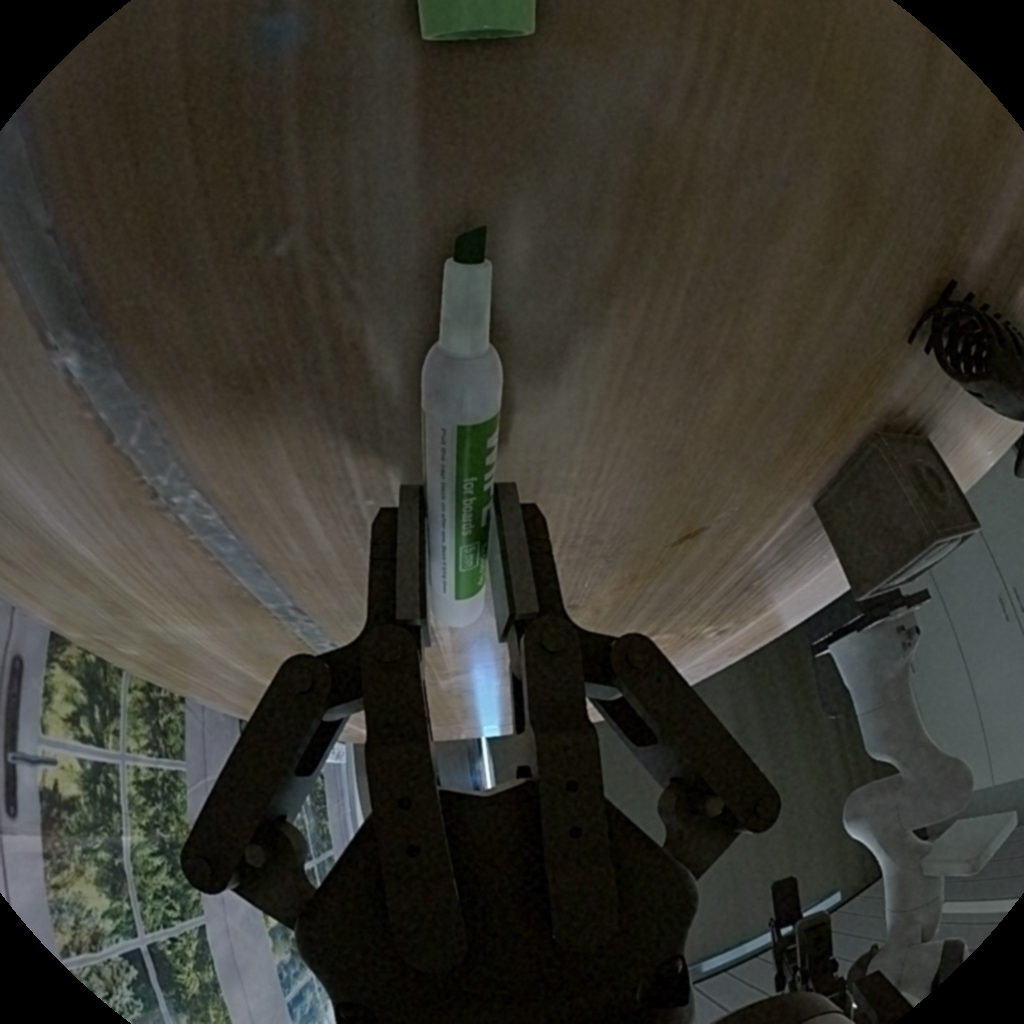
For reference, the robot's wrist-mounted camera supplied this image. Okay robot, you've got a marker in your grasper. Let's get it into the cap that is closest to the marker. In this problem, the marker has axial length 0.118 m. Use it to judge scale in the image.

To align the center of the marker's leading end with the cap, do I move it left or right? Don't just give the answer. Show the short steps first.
Leading end at x=476, y=224, cap at x=478, y=34
Gap along the axis ≈ 32.6 mm
Pushed straight in, it lands at x=465, y=33
Its miss has a component of 12.9 px left
Scale that way ≈ 7.28 px/mm
Offset = 12.9 / 7.28 = 1.8 mm
So: Right

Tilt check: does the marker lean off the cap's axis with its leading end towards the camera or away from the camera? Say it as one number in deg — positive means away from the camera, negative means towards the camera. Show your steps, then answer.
Leading end at x=476, y=224
50 mm back along its center line: x=463, y=452
If it were straight, that would be at x=491, y=431
The difference has a component of 21.1 px towards the camera
At about 3.16 px/mm, that's 21.1 / 3.16 = 6.7 mm
Its tail end leans asin(6.7 / 50) = 8° that way, so its leading end points away from the camera
So: 8

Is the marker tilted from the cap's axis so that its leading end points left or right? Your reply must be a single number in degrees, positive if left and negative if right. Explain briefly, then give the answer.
Leading end at x=476, y=224
50 mm back along its center line: x=463, y=452
If it were straight, that would be at x=491, y=431
The difference has a component of 28.8 px left
At about 4.34 px/mm, that's 28.8 / 4.34 = 6.6 mm
Its tail end leans asin(6.6 / 50) = 8° that way, so its leading end points right
So: -8

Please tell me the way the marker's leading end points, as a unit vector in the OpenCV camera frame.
[0.10, -0.67, -0.74]

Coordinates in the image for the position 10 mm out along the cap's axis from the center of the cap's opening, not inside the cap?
x=481, y=92

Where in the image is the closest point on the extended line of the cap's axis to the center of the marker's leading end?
x=487, y=220
